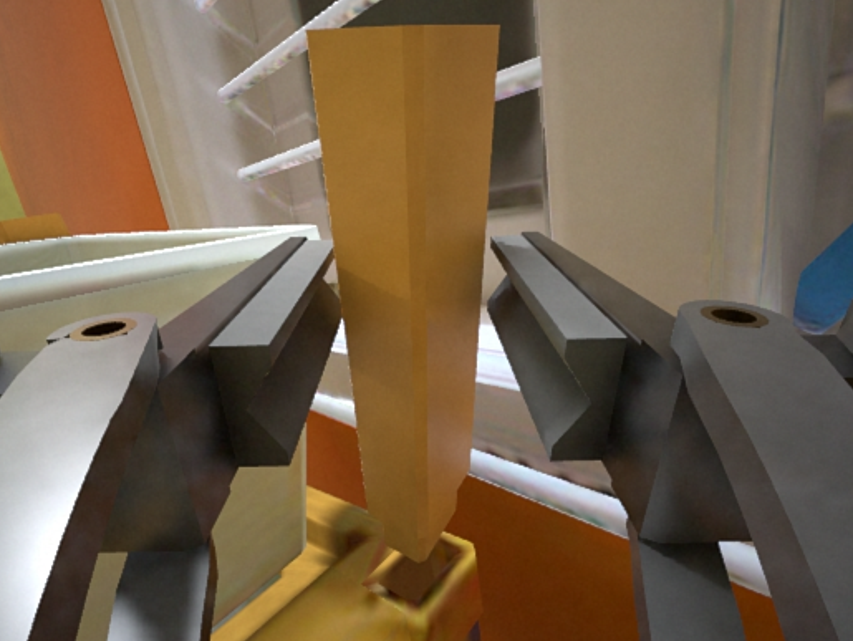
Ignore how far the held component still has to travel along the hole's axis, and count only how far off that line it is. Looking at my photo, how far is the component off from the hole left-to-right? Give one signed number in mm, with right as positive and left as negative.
+3 mm
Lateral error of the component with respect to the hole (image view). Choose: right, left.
Right
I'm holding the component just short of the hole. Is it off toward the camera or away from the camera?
It's off away from the camera.
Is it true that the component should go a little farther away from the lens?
No
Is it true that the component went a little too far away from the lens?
Yes
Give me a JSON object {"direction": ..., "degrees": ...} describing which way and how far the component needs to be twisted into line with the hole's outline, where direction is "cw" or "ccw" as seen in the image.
{"direction": "cw", "degrees": 7.1}
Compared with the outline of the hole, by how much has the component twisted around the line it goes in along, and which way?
Anticlockwise, 7.1°.
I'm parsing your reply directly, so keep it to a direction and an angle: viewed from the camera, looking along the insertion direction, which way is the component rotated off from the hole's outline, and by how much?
counterclockwise 7.1°
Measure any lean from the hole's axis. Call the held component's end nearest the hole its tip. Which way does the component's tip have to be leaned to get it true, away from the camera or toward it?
Toward
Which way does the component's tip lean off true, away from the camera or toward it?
Away
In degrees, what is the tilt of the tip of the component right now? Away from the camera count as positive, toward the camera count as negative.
+18.0°
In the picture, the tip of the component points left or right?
left
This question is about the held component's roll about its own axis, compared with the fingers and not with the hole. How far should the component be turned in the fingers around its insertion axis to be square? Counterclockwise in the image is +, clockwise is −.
30.8°
